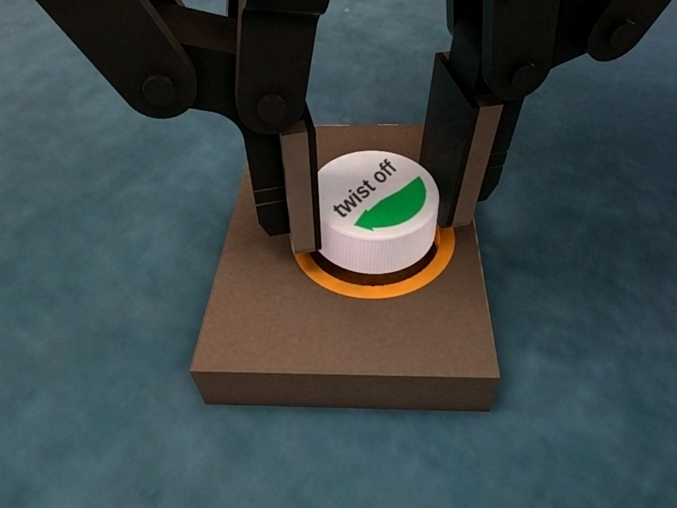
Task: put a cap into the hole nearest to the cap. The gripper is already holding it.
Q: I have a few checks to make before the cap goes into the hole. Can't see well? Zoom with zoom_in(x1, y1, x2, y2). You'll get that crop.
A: zoom_in(290, 130, 520, 360)
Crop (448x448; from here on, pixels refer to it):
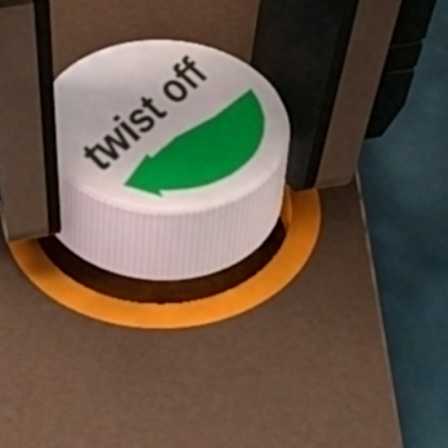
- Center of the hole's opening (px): (160, 203)
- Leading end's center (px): (159, 185)
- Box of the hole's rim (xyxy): [32, 118, 291, 304]
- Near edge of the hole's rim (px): (161, 304)
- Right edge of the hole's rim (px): (291, 201)
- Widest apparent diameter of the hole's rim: 260 px
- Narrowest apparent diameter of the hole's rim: 185 px
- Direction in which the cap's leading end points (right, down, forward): [0.00, 0.65, 0.76]
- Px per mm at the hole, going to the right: 7.3
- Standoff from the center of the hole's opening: 4 mm
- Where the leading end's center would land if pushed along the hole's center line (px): (159, 203)

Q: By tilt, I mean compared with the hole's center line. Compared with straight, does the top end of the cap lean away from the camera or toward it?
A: toward

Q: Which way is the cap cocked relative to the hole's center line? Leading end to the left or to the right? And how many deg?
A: Left, 3°

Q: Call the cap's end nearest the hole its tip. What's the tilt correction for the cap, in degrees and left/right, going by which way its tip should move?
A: 3° right
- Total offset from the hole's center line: 0 mm
